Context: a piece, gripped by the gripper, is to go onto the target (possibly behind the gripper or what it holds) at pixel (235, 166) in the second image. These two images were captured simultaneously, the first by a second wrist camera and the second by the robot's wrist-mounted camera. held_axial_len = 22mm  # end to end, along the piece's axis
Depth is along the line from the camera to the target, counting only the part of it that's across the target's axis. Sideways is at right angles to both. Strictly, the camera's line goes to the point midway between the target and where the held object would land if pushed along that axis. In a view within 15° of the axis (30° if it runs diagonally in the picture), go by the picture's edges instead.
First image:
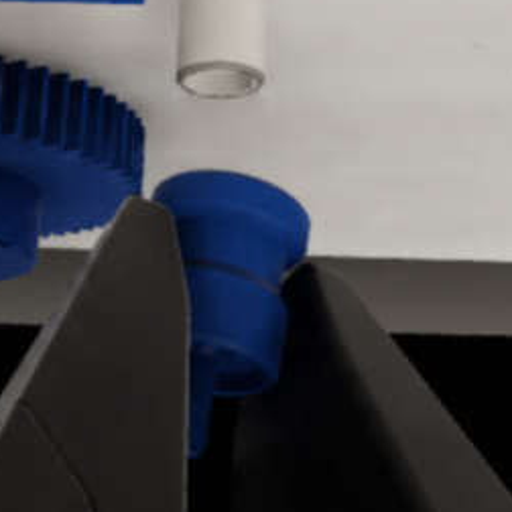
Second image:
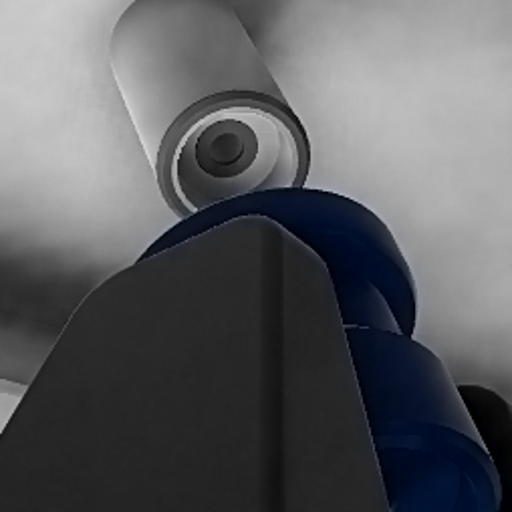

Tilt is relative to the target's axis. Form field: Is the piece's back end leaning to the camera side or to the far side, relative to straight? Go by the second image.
The back end leans 15° to the far side.
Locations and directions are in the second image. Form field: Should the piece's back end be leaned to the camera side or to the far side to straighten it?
The back end should be leaned 15° to the camera side.
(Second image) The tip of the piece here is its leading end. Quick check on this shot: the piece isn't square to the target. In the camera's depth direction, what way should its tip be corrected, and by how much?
Away from the camera, 15°
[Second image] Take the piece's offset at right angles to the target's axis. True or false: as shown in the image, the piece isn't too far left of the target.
False
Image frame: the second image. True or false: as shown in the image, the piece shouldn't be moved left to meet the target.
True
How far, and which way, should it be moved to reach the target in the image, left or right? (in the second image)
2 mm right
